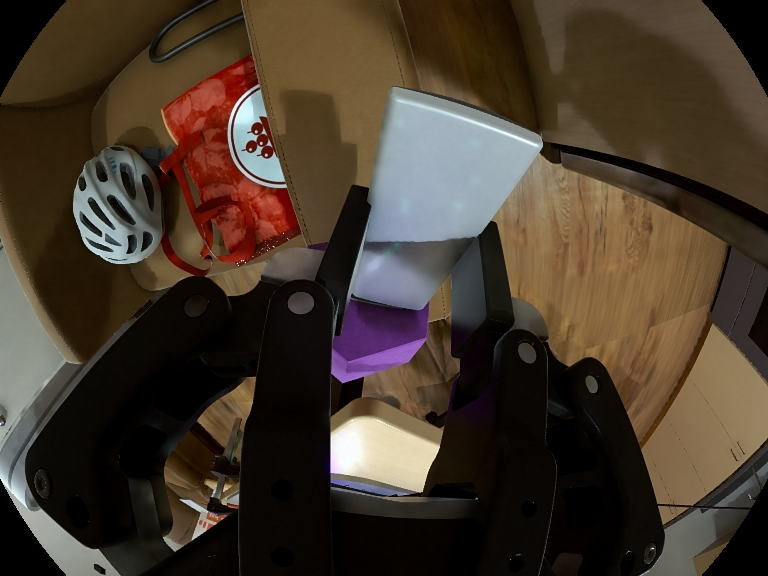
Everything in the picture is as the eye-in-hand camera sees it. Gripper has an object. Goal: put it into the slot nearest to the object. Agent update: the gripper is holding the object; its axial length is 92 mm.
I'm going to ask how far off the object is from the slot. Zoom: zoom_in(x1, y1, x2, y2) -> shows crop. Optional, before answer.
zoom_in(180, 0, 610, 430)
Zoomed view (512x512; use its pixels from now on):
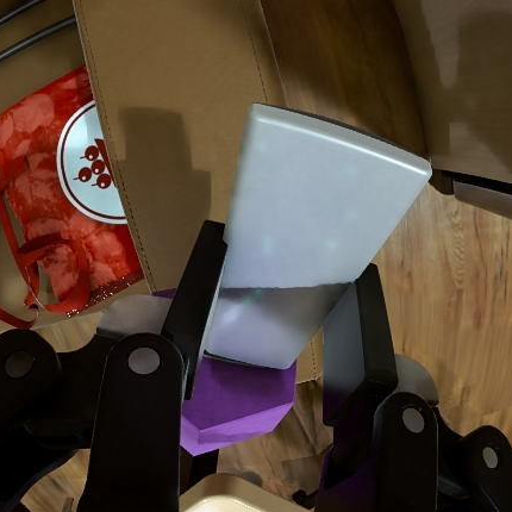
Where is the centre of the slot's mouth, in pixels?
[218, 343]
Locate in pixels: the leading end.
[248, 354]
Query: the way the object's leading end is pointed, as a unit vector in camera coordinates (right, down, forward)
[-0.16, 0.41, 0.90]
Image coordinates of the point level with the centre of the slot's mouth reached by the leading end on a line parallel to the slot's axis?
[247, 355]
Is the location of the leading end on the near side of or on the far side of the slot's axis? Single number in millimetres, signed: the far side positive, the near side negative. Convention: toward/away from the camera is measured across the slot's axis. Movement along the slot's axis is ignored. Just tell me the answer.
-1.4
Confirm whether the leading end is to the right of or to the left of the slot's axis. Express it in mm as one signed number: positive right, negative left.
11.7
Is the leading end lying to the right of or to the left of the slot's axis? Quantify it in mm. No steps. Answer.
right, 11.7 mm
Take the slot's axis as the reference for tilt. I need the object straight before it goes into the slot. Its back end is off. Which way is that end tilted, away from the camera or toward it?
Toward the camera.
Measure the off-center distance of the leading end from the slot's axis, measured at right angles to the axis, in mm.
11.8 mm
